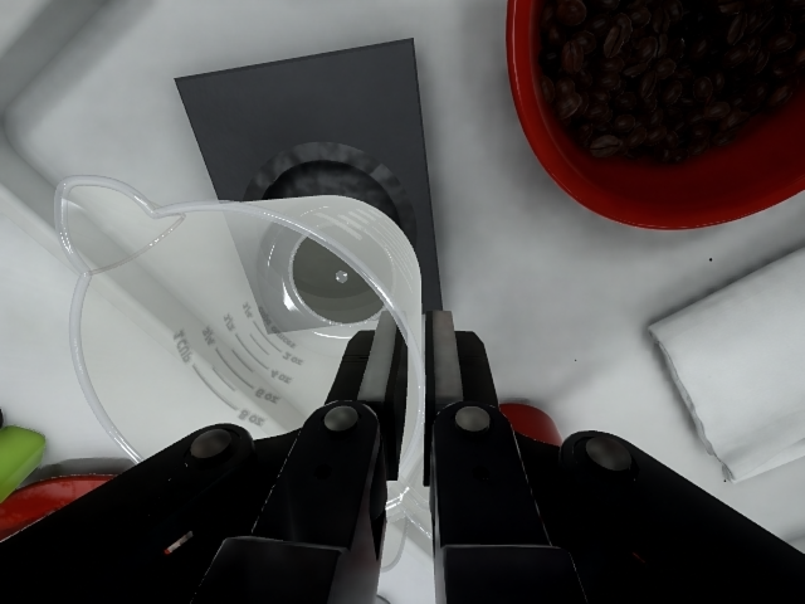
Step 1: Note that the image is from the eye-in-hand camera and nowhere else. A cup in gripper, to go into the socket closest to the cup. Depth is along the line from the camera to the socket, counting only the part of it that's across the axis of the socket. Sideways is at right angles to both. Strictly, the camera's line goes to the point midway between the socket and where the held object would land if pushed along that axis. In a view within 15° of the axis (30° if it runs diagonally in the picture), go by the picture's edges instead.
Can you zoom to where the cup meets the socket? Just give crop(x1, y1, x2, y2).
crop(70, 80, 540, 550)
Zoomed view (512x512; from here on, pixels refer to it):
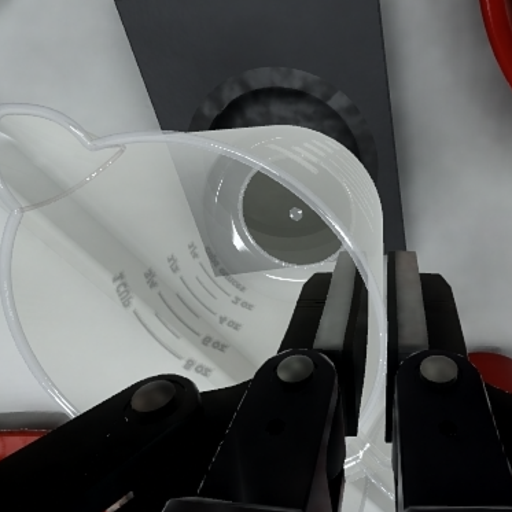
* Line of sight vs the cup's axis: 23°
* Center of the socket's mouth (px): (283, 168)
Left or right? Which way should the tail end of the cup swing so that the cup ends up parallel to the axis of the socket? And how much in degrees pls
Right, 10°
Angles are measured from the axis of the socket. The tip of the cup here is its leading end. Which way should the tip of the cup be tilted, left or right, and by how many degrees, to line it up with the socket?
Left, 10 degrees
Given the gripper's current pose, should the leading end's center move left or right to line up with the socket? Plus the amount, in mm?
Left, 12 mm
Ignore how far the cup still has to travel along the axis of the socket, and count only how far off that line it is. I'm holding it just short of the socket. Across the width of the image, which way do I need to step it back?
To the left.
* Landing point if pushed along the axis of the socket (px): (307, 175)
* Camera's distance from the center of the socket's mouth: 20.9 cm
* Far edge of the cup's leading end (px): (273, 272)
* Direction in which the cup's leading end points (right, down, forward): [0.12, -0.36, 0.93]
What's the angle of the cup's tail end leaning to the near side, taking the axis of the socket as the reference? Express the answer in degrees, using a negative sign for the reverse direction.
4
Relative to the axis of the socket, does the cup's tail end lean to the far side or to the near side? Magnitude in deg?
Near side, 4°
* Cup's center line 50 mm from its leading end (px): (249, 266)
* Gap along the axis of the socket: 42 mm
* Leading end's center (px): (296, 213)
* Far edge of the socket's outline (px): (261, 232)
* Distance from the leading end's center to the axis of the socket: 12 mm
